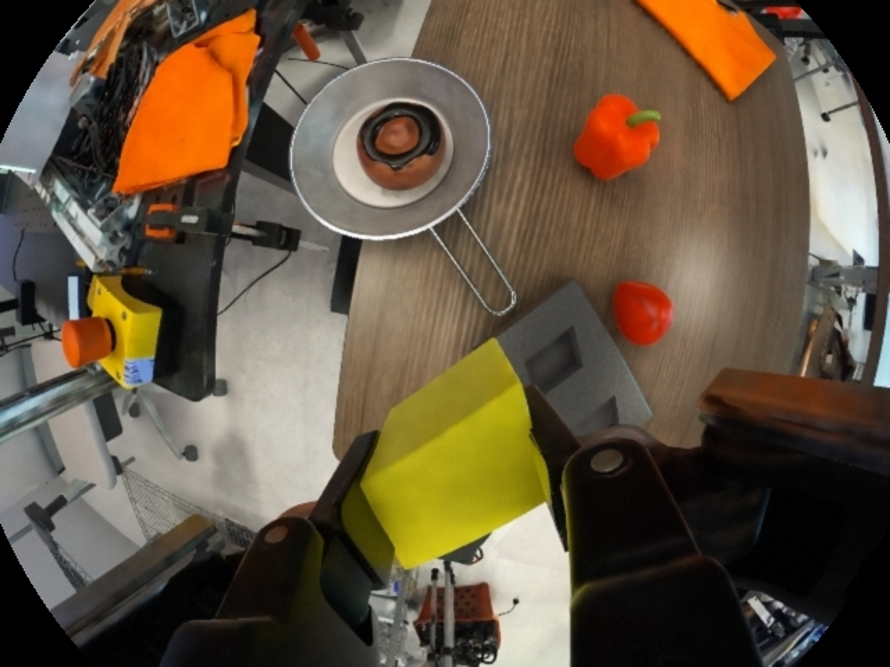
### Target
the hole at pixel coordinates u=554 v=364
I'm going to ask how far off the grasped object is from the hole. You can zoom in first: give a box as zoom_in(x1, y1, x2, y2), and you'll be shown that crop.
zoom_in(230, 180, 600, 550)
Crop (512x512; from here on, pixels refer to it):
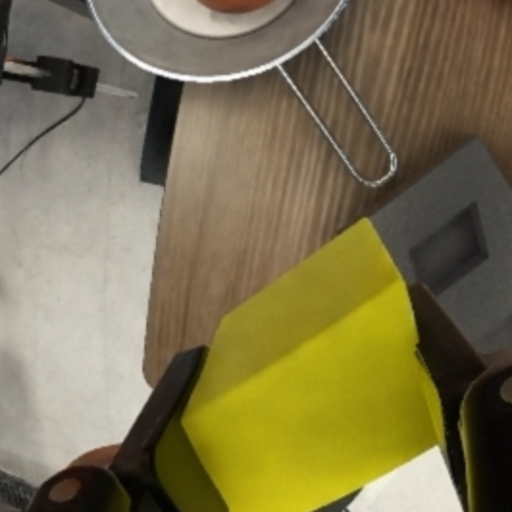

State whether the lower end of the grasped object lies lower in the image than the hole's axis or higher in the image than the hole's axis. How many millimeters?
higher, 14 mm

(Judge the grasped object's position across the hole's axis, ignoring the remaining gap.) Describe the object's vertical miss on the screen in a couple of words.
Too far up

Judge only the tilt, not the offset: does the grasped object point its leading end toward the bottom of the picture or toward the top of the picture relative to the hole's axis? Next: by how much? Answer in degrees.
up, 1°

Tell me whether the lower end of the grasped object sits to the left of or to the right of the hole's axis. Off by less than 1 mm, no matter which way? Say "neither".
left

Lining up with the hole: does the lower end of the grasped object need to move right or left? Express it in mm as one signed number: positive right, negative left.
67

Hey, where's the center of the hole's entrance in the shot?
(449, 254)

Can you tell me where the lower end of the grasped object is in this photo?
(311, 325)

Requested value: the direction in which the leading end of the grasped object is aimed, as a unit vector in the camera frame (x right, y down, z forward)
[0.03, -0.19, 0.98]

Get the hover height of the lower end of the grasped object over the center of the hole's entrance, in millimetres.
115 mm

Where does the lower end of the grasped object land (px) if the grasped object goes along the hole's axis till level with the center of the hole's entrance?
(311, 226)

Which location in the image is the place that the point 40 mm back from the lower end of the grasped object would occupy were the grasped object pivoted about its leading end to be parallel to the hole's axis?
(310, 433)
